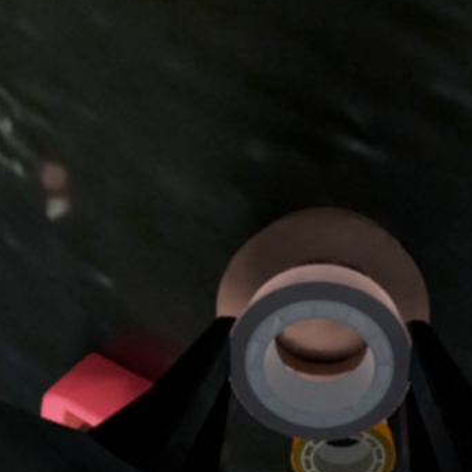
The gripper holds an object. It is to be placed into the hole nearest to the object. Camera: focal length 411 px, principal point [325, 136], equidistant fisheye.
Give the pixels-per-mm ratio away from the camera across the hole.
2.6
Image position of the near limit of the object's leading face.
[328, 264]
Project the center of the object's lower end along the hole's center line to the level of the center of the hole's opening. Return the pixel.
[324, 304]
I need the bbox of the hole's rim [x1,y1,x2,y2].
[257, 258, 386, 376]
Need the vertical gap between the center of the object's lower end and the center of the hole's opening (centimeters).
3.4
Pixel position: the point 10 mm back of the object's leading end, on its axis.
[320, 356]
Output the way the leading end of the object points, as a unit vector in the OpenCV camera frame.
[0.02, 0.11, 0.99]
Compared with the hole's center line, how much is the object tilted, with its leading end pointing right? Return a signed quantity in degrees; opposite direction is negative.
0.0
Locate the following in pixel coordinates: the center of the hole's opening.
[322, 320]
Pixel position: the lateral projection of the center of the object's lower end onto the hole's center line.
[317, 360]
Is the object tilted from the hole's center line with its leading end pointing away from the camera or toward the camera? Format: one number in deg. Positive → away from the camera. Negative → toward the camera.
0.2
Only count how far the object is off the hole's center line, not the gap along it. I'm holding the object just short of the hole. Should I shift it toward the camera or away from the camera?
I should shift it away from the camera.
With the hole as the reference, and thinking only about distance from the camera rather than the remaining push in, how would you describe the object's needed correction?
Further from the camera
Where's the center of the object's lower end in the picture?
[321, 341]
